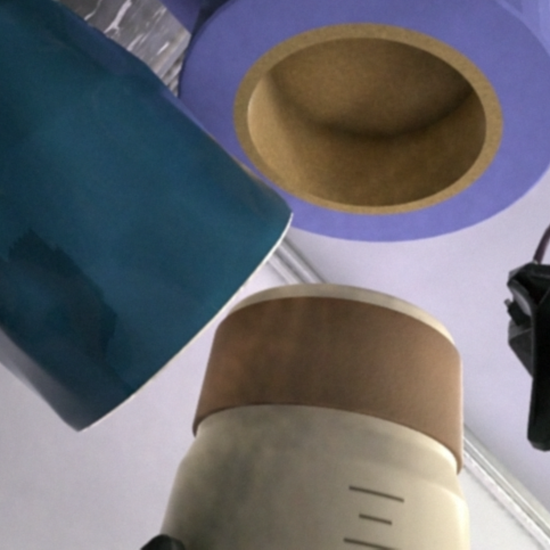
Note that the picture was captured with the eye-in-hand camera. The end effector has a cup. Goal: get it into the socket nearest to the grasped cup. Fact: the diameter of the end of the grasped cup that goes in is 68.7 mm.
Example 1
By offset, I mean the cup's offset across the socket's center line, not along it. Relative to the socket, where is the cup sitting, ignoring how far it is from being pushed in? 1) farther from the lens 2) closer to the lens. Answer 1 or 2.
1

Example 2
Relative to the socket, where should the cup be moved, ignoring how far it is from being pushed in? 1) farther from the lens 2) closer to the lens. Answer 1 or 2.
2
